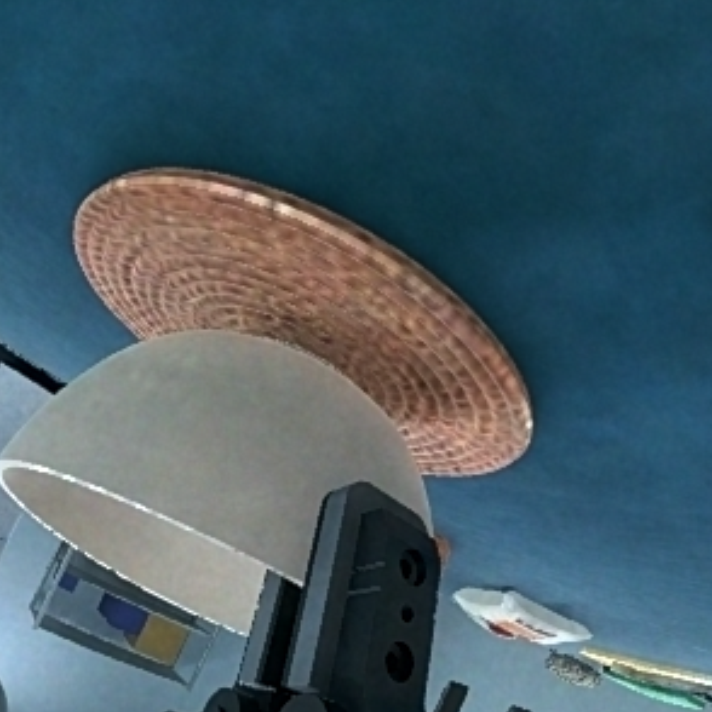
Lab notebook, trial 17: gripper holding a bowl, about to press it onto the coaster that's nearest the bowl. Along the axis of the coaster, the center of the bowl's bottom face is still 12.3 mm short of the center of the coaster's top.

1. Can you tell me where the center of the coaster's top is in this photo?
[282, 364]
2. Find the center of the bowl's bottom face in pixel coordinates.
[288, 394]
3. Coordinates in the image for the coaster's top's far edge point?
[257, 419]
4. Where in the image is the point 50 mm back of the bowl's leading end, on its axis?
[217, 545]
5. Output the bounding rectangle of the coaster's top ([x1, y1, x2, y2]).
[72, 186, 527, 477]
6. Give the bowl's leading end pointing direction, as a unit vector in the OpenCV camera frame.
[0.35, -0.81, 0.48]
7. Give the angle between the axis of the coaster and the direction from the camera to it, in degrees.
70°
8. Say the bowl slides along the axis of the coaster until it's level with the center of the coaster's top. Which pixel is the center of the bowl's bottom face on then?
[306, 360]
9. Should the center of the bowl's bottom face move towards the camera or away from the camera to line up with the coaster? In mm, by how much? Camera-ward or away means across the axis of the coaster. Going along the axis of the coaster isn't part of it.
Hard to tell from this view: somewhere between 9 mm away and 20 mm away. I'd look again from closer, or from another side.
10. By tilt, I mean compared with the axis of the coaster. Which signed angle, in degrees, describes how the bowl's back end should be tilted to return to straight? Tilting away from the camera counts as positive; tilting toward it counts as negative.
+12°
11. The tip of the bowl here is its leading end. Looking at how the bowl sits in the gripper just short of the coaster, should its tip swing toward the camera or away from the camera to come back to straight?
Its tip should swing 12° toward the camera.
